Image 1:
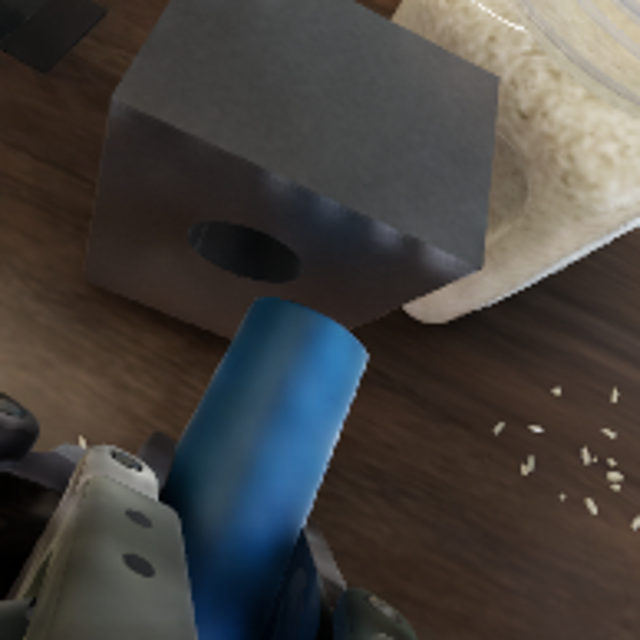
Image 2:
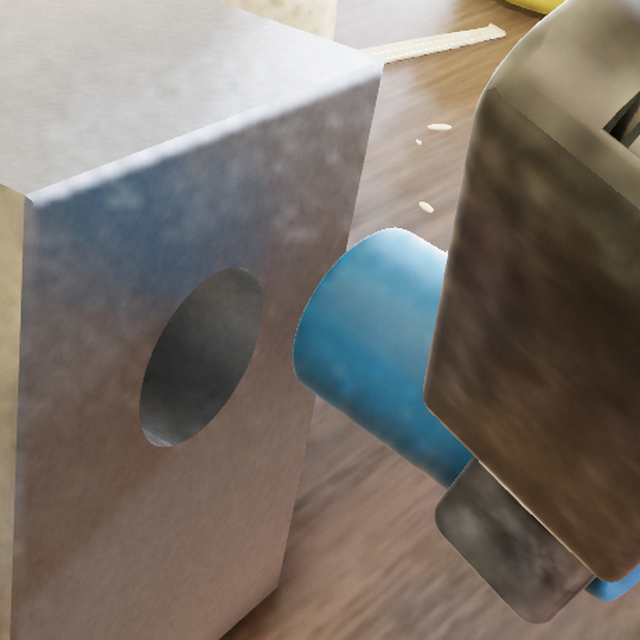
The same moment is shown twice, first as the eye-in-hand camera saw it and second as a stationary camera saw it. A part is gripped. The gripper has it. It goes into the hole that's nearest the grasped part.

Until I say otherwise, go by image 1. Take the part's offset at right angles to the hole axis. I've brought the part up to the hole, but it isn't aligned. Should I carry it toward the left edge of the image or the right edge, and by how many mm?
The left edge, 21.3 mm

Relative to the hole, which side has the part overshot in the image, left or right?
Right

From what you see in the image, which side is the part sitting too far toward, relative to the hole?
The right

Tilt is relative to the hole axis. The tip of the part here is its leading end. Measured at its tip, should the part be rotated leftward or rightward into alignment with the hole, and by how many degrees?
Leftward, 10°

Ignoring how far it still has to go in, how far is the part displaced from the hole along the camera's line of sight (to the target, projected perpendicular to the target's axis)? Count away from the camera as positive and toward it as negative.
-3.5 mm

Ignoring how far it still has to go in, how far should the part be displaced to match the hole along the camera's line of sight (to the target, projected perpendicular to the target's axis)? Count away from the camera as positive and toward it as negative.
+3.5 mm
